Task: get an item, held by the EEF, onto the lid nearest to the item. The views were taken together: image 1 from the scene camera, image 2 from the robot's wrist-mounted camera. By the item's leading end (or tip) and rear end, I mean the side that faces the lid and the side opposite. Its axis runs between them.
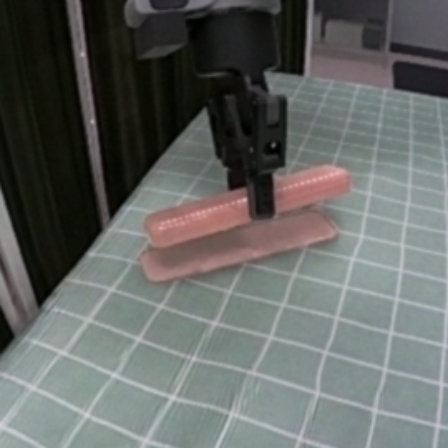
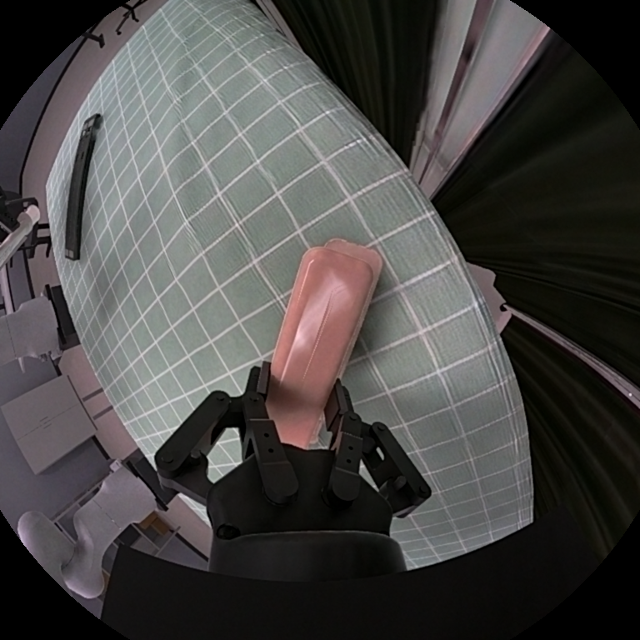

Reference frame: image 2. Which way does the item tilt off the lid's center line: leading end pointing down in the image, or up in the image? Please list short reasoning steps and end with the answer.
Leading end at [297, 380]
20 mm back along its center line: [298, 395]
If it were straight, that would be at [287, 393]
The difference has a component of 1.3 px down in the image
At about 1.24 px/mm, that's 1.3 / 1.24 = 1.0 mm
Its rear end leans asin(1.0 / 20) = 3° that way, so its leading end points up in the image
So: up
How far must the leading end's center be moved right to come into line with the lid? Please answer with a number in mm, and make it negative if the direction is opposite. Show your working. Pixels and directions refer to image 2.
Leading end at [297, 380], lid at [320, 358]
Gap along the axis ≈ 34.9 mm
Pushed straight on, it lands at [311, 361]
Its miss has a component of 9.1 px left
Scale that way ≈ 1.13 px/mm
Offset = 9.1 / 1.13 = 8.1 mm
So: 8.1
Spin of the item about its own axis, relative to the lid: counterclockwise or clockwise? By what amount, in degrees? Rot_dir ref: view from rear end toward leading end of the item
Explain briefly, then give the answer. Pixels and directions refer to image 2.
Across its leading end, its midline runs from [268, 373] to [325, 386]
Matched to the lid, that would run from [268, 373] to [325, 385]
So it's rolled about 1° clockwise
So: clockwise, 1°
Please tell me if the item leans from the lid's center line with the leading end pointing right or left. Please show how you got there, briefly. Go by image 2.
Leading end at [297, 380]
20 mm back along its center line: [298, 395]
If it were straight, that would be at [287, 393]
The difference has a component of 10.6 px right
At about 1.4 px/mm, that's 10.6 / 1.4 = 7.6 mm
Its rear end leans asin(7.6 / 20) = 22° that way, so its leading end points left
So: left
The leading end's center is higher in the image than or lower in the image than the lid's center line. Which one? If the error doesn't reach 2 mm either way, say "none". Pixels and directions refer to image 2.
lower
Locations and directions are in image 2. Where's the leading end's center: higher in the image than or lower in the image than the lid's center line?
lower
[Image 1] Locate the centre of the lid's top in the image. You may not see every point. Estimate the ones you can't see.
[243, 240]
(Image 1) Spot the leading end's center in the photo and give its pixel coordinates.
[253, 213]
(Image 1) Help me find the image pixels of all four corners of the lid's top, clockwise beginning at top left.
[135, 249], [318, 205], [343, 231], [148, 283]
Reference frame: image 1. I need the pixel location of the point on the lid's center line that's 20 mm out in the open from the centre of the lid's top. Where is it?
[243, 223]
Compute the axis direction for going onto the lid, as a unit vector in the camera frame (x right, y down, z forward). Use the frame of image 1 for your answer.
[0.08, 0.81, 0.58]
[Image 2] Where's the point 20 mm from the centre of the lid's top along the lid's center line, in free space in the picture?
[313, 368]
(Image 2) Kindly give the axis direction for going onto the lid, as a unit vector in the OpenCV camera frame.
[0.27, -0.25, 0.93]
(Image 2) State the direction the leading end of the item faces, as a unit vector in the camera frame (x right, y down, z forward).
[-0.12, -0.31, 0.94]
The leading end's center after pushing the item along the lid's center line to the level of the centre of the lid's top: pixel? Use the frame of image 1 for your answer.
[251, 243]
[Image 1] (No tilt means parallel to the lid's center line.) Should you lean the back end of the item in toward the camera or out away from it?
toward
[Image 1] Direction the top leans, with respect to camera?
Away from the camera.
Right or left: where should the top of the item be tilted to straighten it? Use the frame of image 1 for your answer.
right
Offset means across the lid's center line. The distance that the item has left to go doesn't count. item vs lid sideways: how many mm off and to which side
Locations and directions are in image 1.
8.3 mm, right
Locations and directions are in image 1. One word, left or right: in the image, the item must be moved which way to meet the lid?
left
